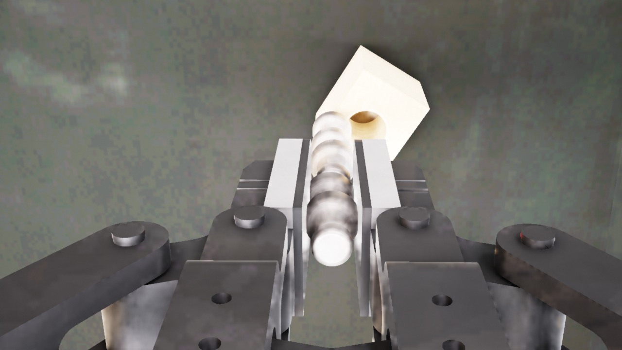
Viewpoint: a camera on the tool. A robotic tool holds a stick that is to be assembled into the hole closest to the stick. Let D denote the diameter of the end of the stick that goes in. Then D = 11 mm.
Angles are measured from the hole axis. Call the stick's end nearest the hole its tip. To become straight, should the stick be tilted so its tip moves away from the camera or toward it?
It should be tilted so its tip moves toward the camera.
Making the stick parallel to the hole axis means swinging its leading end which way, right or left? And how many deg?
right, 1°
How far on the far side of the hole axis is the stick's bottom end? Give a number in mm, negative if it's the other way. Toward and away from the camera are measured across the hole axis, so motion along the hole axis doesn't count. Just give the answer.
-0.9
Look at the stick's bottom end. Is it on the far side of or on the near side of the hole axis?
near side
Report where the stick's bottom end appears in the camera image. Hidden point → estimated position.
[331, 129]
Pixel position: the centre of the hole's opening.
[365, 130]
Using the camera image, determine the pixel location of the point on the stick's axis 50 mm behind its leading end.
[331, 192]
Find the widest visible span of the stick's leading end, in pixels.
39 px
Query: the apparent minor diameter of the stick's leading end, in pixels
37 px
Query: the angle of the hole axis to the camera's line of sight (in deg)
20°
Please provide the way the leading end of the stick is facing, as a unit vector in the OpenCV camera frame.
[0.03, -0.33, 0.94]
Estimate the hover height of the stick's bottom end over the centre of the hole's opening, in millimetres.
0.4 mm
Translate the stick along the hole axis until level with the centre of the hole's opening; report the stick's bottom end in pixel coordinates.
[331, 129]
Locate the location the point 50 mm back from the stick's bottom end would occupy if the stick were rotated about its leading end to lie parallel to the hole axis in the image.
[330, 207]
